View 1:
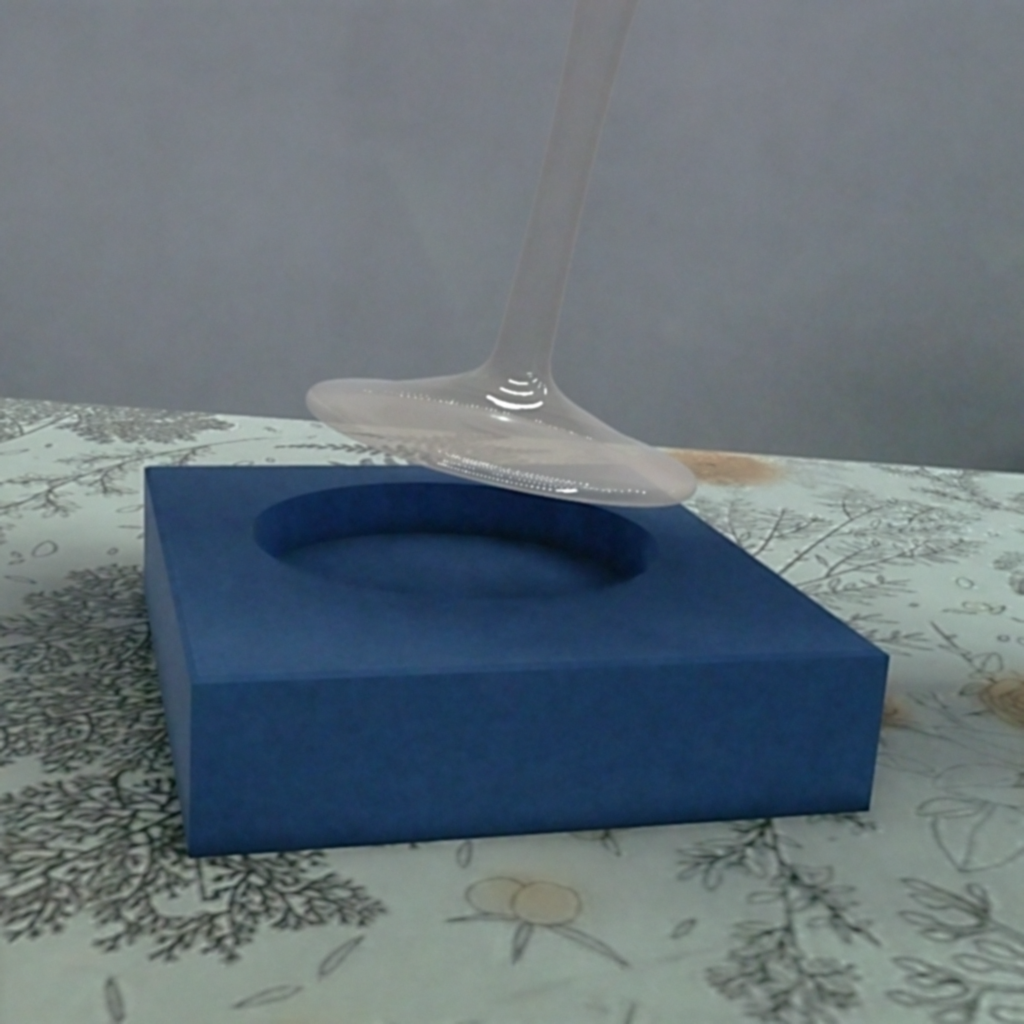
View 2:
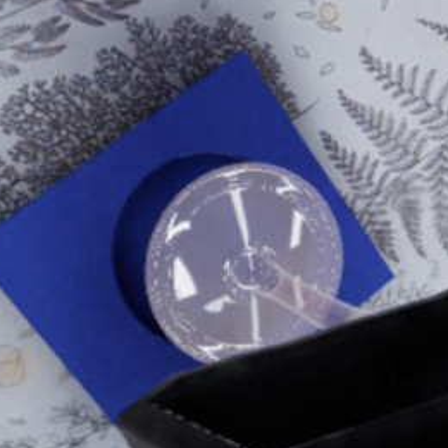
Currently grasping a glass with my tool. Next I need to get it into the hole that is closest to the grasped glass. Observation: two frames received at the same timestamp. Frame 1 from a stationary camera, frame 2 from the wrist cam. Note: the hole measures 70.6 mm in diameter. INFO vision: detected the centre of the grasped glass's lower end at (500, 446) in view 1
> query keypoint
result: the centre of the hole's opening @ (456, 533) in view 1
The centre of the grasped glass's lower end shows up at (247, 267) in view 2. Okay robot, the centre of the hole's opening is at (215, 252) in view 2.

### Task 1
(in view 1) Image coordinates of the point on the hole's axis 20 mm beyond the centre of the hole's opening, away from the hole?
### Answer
(462, 421)

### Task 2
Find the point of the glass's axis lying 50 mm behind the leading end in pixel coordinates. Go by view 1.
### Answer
(568, 161)

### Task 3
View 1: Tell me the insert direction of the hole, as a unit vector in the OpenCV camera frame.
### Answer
[-0.06, 0.96, 0.26]

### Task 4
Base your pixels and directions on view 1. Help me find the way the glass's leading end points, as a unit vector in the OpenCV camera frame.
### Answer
[-0.23, 0.95, 0.22]

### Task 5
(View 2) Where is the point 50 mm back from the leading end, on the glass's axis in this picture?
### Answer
(311, 304)

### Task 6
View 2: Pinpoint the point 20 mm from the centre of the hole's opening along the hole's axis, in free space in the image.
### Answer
(228, 255)

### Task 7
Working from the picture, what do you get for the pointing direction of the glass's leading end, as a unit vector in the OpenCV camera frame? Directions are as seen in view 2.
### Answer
[-0.39, -0.22, 0.90]

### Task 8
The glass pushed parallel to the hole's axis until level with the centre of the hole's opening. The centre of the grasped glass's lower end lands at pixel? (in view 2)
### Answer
(236, 264)

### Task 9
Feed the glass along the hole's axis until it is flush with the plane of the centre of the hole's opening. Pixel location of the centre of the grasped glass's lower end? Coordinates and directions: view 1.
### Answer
(495, 527)

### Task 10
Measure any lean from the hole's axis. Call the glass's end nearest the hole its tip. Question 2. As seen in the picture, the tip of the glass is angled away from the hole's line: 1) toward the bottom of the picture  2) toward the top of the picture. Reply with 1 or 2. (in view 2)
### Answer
2

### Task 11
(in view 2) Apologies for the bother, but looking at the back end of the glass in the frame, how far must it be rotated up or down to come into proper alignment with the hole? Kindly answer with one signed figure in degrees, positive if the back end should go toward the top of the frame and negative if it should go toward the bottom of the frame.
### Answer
+8°

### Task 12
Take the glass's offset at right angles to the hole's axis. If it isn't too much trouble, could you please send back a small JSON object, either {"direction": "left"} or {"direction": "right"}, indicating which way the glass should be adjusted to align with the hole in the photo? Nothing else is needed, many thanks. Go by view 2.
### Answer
{"direction": "left"}

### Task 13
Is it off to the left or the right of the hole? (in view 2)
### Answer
right

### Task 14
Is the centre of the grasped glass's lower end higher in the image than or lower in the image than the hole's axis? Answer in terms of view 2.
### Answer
lower

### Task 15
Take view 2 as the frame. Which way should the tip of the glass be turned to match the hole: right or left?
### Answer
Right
